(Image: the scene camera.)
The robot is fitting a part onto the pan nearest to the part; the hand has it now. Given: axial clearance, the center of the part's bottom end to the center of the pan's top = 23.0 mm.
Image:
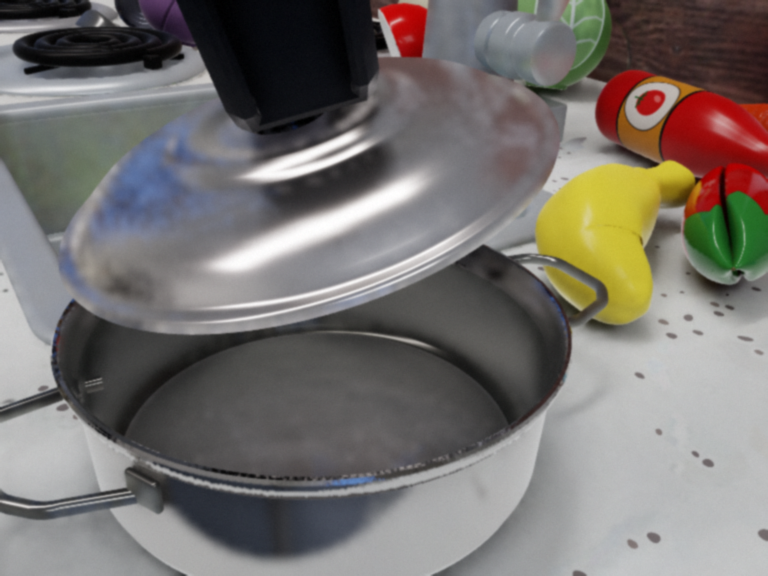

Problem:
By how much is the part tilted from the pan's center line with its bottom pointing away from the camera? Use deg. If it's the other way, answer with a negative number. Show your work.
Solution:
Bottom at x=306, y=175
10 mm back along its center line: x=291, y=129
If it were straight, that would be at x=305, y=126
The difference has a component of 1.4 px closer to the camera
At about 1.49 px/mm, that's 1.4 / 1.49 = 0.9 mm
Its top leans asin(0.9 / 10) = 5° that way, so its bottom points farther from the camera
Answer: +5

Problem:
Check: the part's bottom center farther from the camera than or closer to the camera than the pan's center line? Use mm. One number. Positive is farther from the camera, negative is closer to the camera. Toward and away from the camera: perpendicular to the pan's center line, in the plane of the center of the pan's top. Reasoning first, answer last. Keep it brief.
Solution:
Bottom at x=306, y=175, pan at x=319, y=308
Gap along the axis ≈ 23.0 mm
Pushed straight on, it lands at x=308, y=279
Its miss has a component of 29.0 px farther from the camera
Scale that way ≈ 2.33 px/mm
Offset = 29.0 / 2.33 = 12.4 mm
Answer: +12.4

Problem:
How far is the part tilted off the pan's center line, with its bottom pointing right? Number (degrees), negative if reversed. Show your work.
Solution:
Bottom at x=306, y=175
10 mm back along its center line: x=291, y=129
If it were straight, that would be at x=305, y=126
The difference has a component of 13.7 px left
At about 5.27 px/mm, that's 13.7 / 5.27 = 2.6 mm
Its top leans asin(2.6 / 10) = 15° that way, so its bottom points right
Answer: +15
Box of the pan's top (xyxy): [53, 212, 574, 482]
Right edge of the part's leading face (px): x=550, y=114
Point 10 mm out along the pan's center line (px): x=318, y=262
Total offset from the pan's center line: 12.6 mm
